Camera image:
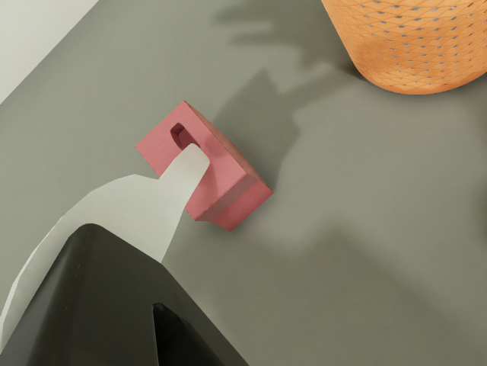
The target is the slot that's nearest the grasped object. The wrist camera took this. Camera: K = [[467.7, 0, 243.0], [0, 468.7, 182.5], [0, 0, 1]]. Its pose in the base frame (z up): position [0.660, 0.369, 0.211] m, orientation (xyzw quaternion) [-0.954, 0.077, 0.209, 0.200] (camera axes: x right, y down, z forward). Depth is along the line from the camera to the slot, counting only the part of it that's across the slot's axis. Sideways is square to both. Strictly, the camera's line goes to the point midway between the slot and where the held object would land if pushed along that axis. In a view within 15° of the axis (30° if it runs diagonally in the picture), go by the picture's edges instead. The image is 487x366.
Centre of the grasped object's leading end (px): (200, 153)
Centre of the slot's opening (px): (183, 140)
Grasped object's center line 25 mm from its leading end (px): (194, 160)
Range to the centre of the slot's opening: 21.0 cm
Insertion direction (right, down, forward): [0.21, 0.09, 0.97]
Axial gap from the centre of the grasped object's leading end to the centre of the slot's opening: 6 mm
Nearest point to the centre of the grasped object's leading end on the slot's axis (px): (179, 137)
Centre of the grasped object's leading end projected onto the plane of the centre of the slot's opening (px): (204, 155)
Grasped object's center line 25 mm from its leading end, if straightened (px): (179, 142)

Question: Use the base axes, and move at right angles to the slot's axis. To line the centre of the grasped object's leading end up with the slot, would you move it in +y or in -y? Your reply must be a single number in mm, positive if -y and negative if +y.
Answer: -8

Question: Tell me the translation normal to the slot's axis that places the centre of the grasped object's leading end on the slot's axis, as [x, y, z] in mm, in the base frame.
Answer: [-7.9, 8.0, 4.1]

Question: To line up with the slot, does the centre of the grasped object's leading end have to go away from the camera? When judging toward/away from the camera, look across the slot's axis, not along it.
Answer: Yes

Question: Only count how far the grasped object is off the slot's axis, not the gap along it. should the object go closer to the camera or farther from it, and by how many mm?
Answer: farther from the camera, 12 mm

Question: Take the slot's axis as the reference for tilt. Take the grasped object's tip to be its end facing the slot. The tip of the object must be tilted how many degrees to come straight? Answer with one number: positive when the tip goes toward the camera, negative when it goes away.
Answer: +18.7°

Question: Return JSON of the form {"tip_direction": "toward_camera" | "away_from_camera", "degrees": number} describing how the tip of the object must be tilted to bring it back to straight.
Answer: {"tip_direction": "toward_camera", "degrees": 18.7}

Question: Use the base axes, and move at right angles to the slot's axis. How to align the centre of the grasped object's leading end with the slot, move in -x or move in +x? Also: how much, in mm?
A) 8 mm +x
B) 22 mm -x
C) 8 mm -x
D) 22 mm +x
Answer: C
